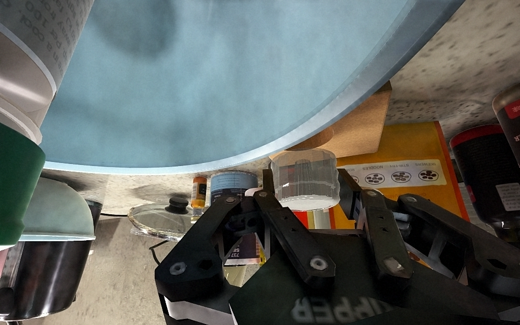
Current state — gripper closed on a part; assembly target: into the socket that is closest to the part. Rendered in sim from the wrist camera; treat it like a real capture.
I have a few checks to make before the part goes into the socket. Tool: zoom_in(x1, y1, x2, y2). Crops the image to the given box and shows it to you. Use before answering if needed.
zoom_in(240, 90, 370, 220)
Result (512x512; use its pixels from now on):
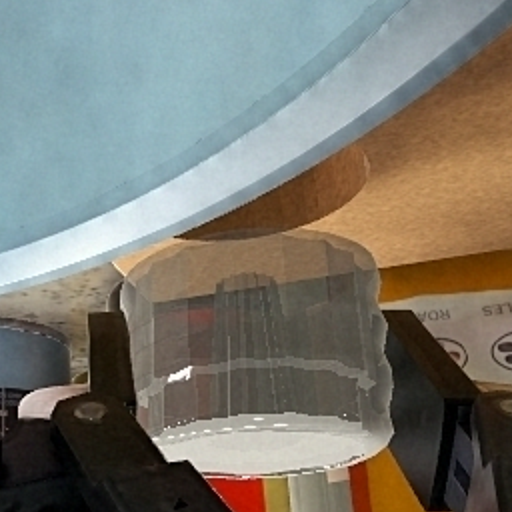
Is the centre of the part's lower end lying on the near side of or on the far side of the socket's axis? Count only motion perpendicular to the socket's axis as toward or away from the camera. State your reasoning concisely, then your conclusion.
Leading end at (246,282), socket at (237,189)
Gap along the axis ≈ 19.5 mm
Pushed straight in, it lands at (237,195)
Its miss has a component of 5.9 px to the far side
Scale that way ≈ 2.21 px/mm
Offset = 5.9 / 2.21 = 2.7 mm
Answer: Far side
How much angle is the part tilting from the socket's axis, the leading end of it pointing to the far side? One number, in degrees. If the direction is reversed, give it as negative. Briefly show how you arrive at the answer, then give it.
Leading end at (246,282)
30 mm back along its center line: (258,430)
If it were straight, that would be at (260,431)
The difference has a component of 1.2 px to the near side
At about 1.08 px/mm, that's 1.2 / 1.08 = 1.1 mm
Its rear end leans asin(1.1 / 30) = 2° that way, so its leading end points to the far side
Answer: 2
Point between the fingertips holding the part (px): (242,348)
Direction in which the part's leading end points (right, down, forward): [0.00, -0.92, 0.40]
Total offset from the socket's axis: 2.7 mm
